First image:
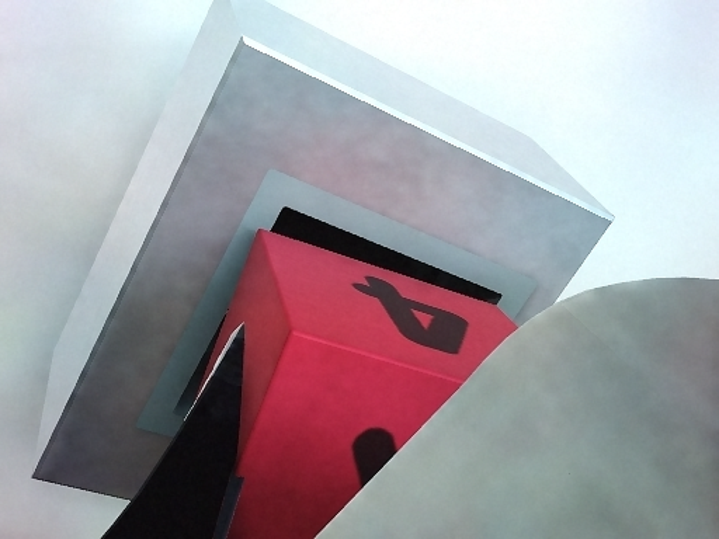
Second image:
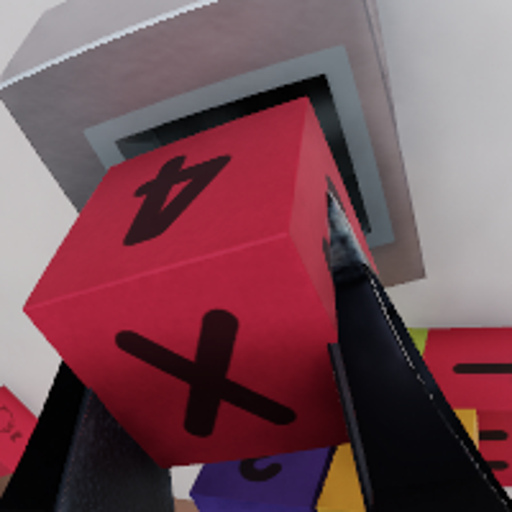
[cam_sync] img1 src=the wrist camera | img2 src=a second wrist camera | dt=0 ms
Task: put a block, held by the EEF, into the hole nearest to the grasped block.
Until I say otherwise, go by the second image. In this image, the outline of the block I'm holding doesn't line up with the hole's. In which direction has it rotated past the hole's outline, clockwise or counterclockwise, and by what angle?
Counterclockwise, 5°.

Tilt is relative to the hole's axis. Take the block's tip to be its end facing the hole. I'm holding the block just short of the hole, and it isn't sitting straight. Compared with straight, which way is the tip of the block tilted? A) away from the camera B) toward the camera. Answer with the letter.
A

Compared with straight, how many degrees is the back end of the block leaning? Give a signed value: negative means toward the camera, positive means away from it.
-8°

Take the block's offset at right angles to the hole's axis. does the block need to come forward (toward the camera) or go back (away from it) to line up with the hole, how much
forward, 1.8 mm

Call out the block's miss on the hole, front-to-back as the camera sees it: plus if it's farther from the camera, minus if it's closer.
+1.8 mm

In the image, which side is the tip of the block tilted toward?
Right

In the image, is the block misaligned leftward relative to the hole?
Yes
